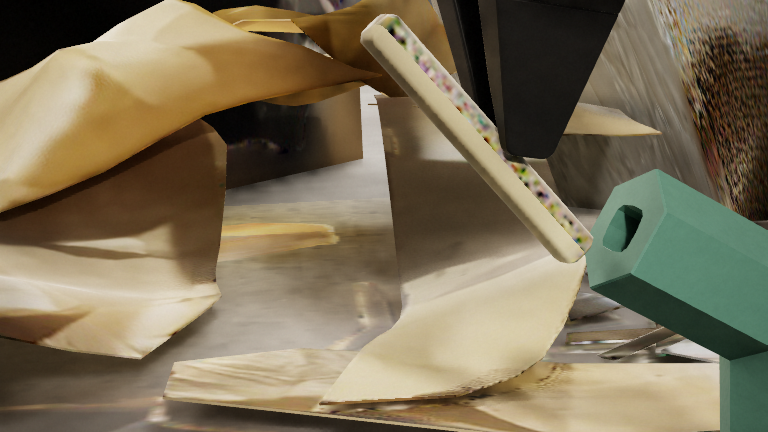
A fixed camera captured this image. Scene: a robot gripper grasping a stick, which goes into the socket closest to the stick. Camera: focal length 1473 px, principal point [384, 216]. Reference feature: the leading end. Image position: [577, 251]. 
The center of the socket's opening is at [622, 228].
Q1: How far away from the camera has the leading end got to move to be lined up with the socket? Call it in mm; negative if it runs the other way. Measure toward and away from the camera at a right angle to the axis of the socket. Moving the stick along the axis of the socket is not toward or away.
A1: -3
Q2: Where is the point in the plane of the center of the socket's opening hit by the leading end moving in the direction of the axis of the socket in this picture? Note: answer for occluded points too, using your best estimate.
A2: [597, 262]
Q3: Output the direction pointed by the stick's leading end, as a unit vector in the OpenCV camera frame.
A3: [0.65, 0.69, 0.31]
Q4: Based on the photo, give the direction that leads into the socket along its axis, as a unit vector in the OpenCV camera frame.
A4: [0.84, 0.43, 0.33]
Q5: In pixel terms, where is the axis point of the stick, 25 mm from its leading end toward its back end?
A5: [508, 174]
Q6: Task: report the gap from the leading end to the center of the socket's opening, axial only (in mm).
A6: 6 mm
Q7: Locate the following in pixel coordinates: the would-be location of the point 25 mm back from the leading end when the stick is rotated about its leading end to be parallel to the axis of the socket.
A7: [487, 204]
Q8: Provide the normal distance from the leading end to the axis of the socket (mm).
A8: 10 mm
